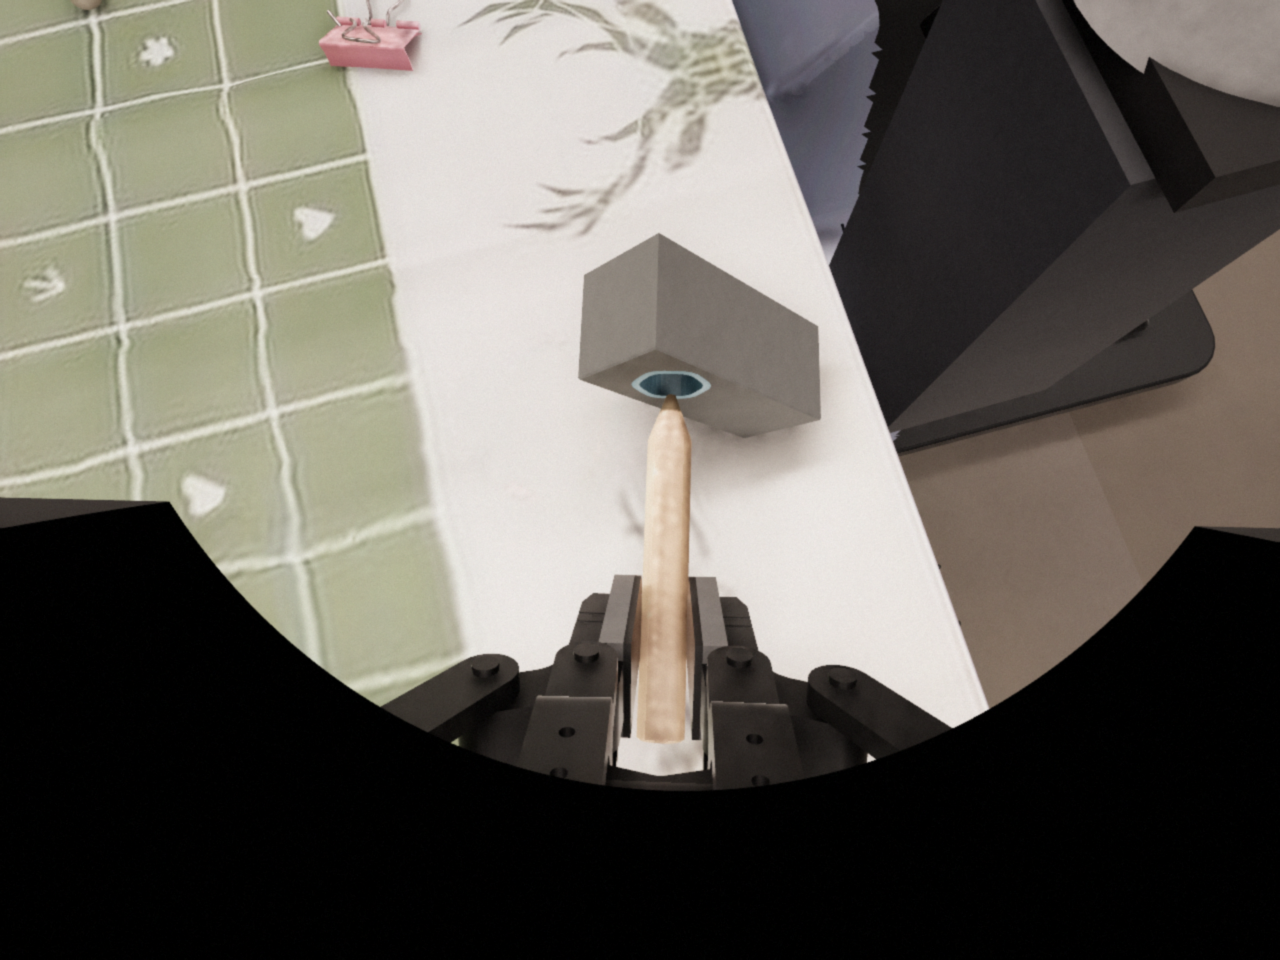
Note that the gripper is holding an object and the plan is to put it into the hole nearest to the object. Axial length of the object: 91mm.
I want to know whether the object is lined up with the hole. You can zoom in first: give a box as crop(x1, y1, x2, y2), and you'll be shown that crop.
crop(550, 330, 770, 550)
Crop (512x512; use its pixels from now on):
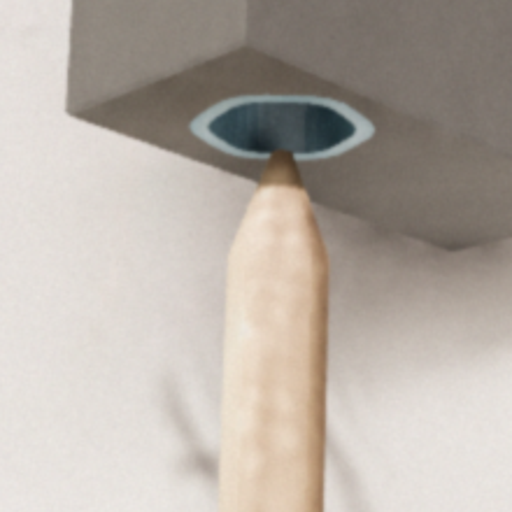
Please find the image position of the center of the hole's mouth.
x=281, y=128
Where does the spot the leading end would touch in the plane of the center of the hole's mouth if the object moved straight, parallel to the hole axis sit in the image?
x=282, y=137
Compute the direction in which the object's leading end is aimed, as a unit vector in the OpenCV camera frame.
[0.04, -0.97, 0.23]
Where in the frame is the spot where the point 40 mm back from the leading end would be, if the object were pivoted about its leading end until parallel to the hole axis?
x=274, y=485
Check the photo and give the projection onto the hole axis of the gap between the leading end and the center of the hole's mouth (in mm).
2.0 mm
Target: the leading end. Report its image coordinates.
x=282, y=153
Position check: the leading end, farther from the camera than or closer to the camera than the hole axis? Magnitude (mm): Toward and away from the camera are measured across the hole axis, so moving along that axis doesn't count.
farther, 2.8 mm
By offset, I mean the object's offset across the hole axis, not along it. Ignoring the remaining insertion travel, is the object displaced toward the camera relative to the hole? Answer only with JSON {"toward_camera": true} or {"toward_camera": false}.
{"toward_camera": false}
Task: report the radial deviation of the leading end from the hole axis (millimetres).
2.8 mm
